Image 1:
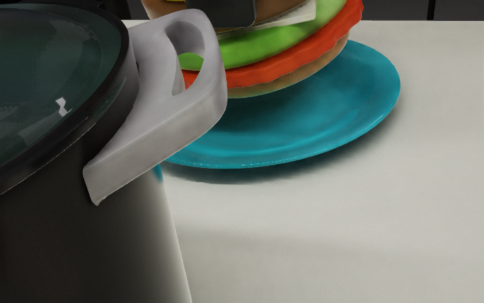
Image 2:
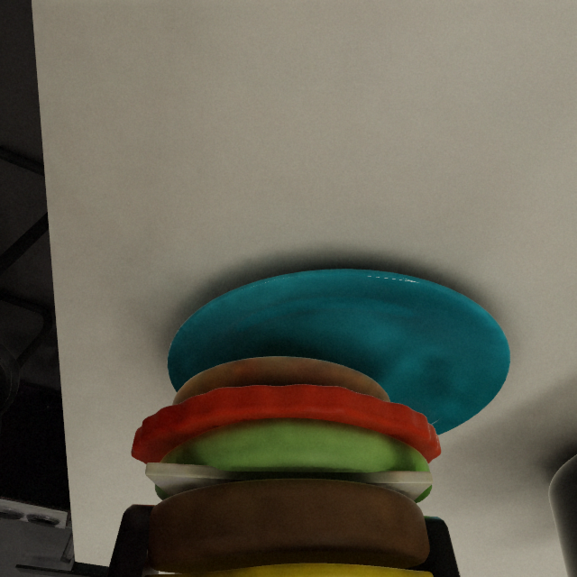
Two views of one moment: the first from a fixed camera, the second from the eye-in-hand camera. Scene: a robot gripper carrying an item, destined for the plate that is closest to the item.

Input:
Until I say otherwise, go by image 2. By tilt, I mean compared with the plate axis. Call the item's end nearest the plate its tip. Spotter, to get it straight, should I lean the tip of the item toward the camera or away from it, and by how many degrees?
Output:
Away from the camera, 6°

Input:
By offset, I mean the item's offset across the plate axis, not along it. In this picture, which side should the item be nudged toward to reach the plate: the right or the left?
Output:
It should be nudged toward the right.

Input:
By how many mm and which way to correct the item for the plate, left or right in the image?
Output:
16.1 mm right

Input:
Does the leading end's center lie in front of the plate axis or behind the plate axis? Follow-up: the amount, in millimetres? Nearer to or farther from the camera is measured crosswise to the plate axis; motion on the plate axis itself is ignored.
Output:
3.0 mm in front

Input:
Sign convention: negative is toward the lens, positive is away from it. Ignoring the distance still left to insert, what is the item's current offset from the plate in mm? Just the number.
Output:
-3.0

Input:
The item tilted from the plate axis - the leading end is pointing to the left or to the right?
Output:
Left

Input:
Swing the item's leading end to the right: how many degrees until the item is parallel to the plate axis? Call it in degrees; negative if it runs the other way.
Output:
5

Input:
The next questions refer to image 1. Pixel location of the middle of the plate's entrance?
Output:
x=262, y=95

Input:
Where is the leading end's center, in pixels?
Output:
x=268, y=55

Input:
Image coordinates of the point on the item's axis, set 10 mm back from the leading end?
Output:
x=261, y=32

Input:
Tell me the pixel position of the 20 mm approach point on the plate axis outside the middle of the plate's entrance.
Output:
x=252, y=44

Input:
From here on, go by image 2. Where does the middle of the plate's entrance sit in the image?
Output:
x=336, y=384

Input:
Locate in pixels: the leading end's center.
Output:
x=281, y=400

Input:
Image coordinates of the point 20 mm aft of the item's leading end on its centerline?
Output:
x=281, y=473

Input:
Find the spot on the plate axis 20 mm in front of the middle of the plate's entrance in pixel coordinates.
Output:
x=336, y=449

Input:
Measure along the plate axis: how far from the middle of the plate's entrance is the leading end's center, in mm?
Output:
8.0 mm

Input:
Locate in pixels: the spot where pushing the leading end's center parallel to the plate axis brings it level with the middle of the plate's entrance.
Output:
x=284, y=376

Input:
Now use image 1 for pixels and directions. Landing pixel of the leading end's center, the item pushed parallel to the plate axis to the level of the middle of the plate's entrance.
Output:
x=272, y=75
